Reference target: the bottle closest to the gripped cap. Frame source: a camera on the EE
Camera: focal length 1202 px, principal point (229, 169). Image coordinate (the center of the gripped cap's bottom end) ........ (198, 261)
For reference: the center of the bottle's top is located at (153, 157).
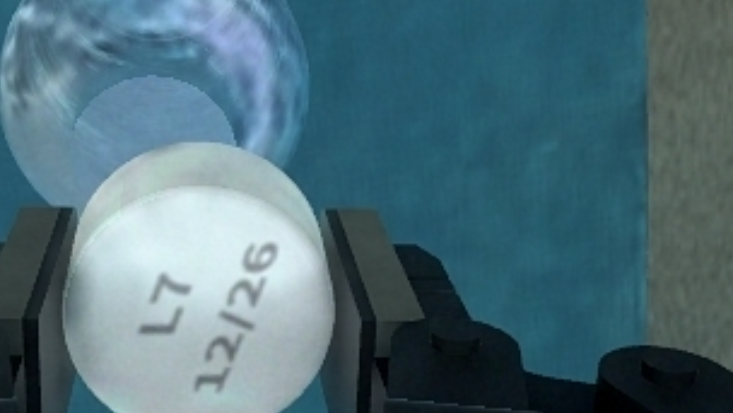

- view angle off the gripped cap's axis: 21.7 degrees

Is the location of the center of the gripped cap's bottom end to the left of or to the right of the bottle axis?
right

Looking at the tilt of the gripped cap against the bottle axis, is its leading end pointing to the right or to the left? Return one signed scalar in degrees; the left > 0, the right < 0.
-1.5
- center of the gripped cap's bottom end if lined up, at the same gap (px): (153, 244)
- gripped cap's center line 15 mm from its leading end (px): (199, 308)
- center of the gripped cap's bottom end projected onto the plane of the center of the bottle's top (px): (189, 172)
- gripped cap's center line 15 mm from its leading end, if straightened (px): (203, 311)
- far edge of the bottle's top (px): (157, 236)

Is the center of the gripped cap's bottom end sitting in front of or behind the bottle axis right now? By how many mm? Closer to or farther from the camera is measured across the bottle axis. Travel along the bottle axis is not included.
behind, 2.7 mm

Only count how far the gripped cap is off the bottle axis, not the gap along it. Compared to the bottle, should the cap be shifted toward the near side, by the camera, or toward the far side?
Toward the near side, 2.7 mm.
